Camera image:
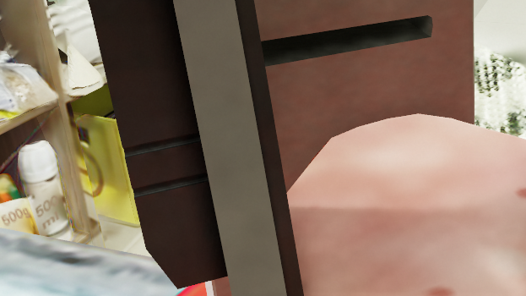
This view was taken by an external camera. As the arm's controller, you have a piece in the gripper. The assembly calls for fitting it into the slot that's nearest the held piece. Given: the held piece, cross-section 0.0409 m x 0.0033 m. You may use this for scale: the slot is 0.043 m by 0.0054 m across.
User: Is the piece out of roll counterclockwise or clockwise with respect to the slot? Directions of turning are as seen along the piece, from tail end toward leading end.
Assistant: Counterclockwise

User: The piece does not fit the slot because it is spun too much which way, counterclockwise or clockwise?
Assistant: counterclockwise

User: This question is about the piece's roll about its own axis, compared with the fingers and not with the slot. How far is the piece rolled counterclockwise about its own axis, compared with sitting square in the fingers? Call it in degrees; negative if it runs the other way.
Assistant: 2

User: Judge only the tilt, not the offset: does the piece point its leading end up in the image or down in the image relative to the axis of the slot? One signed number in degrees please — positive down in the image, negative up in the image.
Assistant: -1

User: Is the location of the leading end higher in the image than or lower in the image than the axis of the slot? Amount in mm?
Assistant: Lower, 2 mm

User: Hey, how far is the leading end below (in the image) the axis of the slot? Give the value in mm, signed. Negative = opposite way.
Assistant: 2

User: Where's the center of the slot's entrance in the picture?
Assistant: (337, 41)

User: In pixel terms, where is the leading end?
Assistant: (371, 128)

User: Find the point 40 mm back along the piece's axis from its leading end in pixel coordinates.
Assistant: (499, 287)

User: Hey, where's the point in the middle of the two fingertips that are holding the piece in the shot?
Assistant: (448, 193)

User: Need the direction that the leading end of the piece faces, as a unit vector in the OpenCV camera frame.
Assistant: [-0.36, -0.32, 0.88]

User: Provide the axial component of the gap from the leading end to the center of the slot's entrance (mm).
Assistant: 37 mm

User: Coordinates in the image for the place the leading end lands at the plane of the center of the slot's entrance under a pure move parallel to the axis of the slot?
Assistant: (309, 55)
